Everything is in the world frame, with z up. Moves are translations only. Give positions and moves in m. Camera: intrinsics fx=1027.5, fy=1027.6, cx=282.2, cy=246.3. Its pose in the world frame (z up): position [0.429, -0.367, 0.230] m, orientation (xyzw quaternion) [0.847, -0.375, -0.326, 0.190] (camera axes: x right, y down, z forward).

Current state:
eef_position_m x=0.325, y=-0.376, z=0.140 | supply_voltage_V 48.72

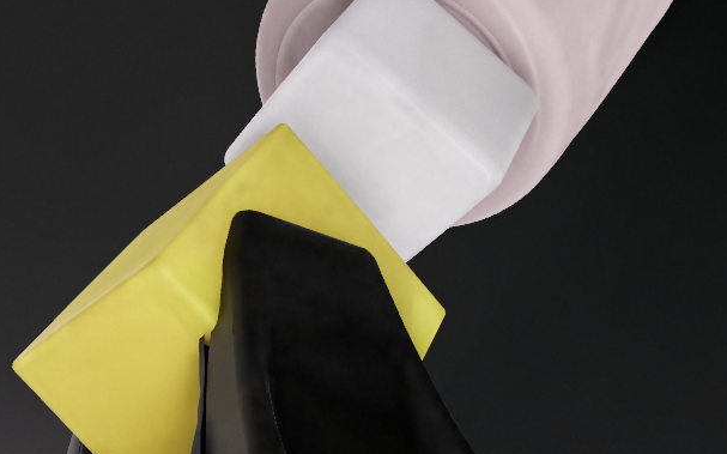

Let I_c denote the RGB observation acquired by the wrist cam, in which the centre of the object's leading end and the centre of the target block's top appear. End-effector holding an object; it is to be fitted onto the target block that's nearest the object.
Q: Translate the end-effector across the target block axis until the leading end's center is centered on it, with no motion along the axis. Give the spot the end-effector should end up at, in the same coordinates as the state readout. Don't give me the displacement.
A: x=0.334, y=-0.374, z=0.140
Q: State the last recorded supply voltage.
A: 48.72 V
